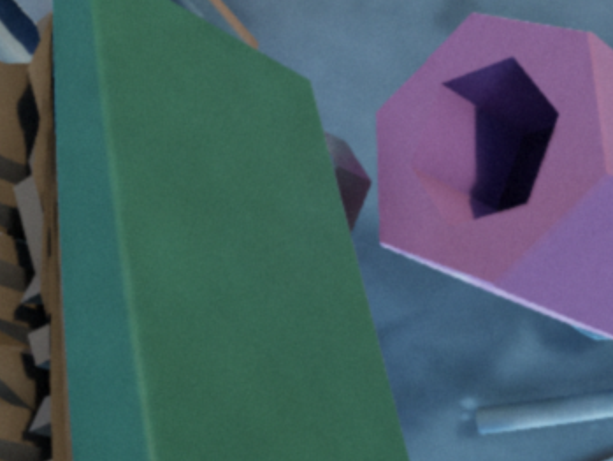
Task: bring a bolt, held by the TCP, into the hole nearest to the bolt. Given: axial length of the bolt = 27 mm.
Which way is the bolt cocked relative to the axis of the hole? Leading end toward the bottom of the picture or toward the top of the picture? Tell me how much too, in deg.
up, 1°
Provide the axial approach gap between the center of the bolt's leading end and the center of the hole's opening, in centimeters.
0.9 cm
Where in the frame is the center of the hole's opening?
[482, 140]
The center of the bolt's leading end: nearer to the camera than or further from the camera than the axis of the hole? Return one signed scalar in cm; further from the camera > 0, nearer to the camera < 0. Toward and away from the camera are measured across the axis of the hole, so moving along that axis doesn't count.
+0.6
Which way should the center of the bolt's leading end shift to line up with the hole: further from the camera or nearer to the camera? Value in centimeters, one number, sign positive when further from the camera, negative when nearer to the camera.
-0.6
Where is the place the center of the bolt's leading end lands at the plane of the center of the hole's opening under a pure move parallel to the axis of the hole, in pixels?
[381, 224]
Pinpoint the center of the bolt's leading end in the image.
[322, 197]
